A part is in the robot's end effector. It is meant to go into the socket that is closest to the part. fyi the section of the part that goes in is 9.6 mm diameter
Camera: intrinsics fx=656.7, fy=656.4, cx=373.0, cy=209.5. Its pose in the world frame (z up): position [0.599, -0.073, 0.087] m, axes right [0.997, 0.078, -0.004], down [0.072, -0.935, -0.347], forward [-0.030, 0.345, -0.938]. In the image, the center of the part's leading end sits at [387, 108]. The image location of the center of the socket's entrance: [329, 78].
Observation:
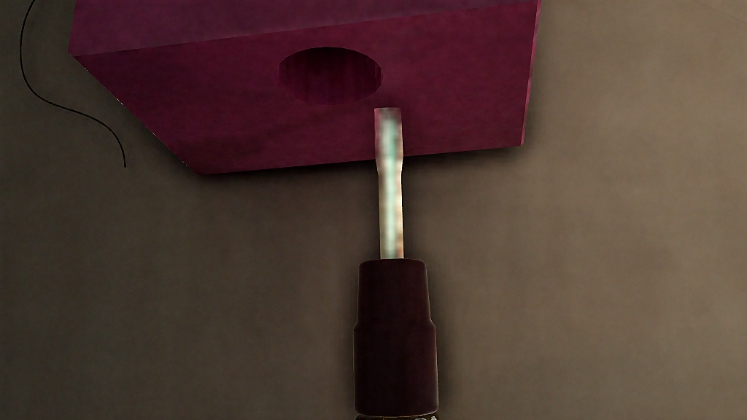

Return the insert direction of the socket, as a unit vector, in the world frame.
[-0.10, 0.99, 0.00]
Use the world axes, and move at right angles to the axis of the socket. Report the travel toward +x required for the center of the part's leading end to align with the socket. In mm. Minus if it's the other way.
-8
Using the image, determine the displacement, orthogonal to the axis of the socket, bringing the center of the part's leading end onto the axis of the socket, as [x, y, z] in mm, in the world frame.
[-8.0, -0.8, 4.9]
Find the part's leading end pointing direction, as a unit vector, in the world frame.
[-0.10, 0.98, 0.17]
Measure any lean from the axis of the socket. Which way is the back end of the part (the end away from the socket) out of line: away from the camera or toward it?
Away from the camera
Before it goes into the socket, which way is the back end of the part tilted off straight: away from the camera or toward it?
The back end is tilted 10° away from the camera.
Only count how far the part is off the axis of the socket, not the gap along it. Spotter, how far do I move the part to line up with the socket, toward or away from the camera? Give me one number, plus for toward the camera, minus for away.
+5 mm
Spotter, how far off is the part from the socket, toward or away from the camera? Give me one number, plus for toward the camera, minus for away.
-5 mm
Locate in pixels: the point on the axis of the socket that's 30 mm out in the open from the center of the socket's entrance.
[330, 291]
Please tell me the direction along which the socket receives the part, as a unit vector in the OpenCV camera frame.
[-0.03, -0.94, 0.35]
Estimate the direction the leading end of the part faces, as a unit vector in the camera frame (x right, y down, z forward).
[-0.02, -0.98, 0.18]
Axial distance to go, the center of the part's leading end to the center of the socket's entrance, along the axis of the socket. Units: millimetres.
2 mm
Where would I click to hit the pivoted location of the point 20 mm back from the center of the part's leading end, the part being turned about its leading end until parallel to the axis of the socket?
[392, 241]
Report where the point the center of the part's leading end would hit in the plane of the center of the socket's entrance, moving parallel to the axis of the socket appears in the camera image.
[387, 94]
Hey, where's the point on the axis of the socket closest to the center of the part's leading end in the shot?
[329, 92]
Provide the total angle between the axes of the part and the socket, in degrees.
10
